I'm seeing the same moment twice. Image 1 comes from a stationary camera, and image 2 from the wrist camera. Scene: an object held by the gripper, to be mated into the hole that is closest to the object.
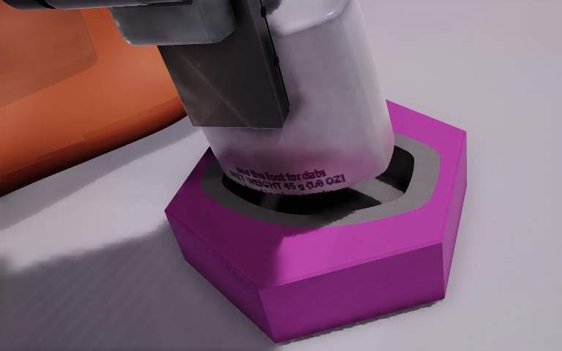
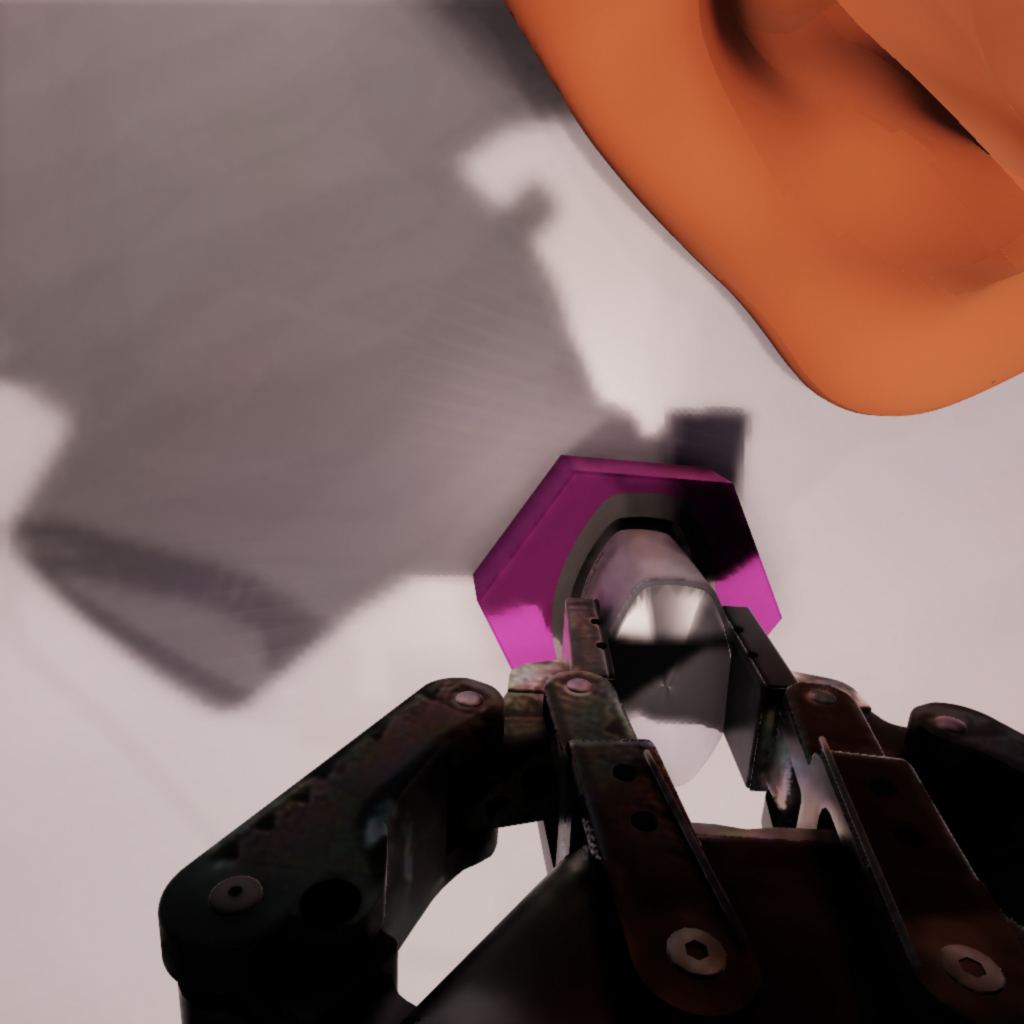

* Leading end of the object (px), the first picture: [306, 153]
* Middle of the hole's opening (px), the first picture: [315, 169]
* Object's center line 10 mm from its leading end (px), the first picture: [295, 125]
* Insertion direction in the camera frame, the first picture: [0.19, 0.77, 0.61]
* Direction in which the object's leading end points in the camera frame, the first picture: [0.31, 0.68, 0.66]
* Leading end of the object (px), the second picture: [634, 616]
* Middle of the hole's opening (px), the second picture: [634, 610]
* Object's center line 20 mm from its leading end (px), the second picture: [646, 643]
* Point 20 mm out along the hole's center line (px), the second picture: [655, 642]
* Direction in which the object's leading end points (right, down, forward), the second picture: [0.02, -0.18, 0.98]
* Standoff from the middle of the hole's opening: 7 mm
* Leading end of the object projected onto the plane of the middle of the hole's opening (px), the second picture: [628, 606]
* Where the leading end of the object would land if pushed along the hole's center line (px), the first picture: [310, 172]
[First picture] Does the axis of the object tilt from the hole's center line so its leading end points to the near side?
No
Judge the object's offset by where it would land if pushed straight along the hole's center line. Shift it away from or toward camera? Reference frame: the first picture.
Away
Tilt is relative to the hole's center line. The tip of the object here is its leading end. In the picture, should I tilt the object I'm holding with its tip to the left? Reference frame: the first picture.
Yes
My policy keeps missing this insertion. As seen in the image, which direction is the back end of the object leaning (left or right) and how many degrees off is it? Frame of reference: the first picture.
Left, 7.2 degrees
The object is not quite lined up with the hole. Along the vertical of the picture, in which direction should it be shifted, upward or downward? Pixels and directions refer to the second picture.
Downward
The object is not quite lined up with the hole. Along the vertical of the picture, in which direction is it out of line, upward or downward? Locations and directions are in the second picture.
Upward
